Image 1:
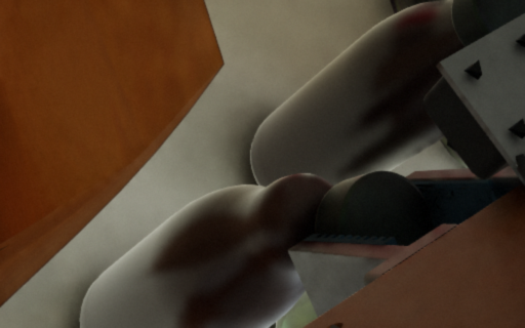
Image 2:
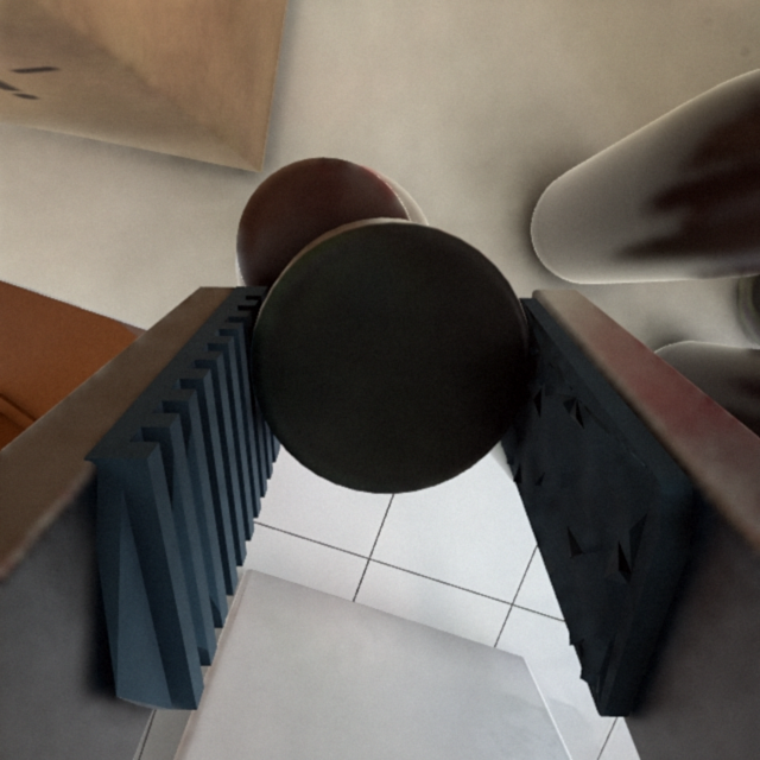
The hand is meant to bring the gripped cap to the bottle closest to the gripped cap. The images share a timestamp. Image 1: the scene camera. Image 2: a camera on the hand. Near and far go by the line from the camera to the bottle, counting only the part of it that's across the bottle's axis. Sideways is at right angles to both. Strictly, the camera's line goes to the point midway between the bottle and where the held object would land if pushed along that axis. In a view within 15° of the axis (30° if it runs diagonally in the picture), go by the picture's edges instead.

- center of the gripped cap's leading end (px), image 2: (382, 339)
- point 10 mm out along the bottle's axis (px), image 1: (327, 203)

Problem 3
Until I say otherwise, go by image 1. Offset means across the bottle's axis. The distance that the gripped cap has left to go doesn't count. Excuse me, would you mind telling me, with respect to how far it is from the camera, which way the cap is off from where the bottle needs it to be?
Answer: Too far from the camera

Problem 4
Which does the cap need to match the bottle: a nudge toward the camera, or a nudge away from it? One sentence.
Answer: It needs a nudge toward the camera.
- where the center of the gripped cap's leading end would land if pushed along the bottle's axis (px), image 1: (355, 235)

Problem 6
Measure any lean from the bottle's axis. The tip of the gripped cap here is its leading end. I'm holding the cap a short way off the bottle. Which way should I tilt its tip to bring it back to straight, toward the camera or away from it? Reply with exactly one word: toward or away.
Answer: away

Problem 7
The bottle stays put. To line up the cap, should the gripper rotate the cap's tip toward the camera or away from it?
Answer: Rotate the tip 3° away from the camera.
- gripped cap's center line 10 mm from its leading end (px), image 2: (390, 358)

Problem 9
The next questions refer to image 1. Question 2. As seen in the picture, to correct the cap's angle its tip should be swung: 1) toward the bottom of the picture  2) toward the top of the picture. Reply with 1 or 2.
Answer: 1

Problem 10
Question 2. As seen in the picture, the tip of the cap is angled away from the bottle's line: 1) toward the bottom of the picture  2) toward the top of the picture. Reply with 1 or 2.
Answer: 2
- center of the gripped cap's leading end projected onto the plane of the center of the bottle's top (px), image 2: (381, 337)
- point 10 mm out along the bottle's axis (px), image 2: (318, 241)
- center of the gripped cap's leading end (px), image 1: (360, 232)
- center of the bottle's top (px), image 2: (323, 248)
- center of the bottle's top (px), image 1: (312, 212)
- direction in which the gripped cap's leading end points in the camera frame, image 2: [-0.08, -0.30, 0.95]
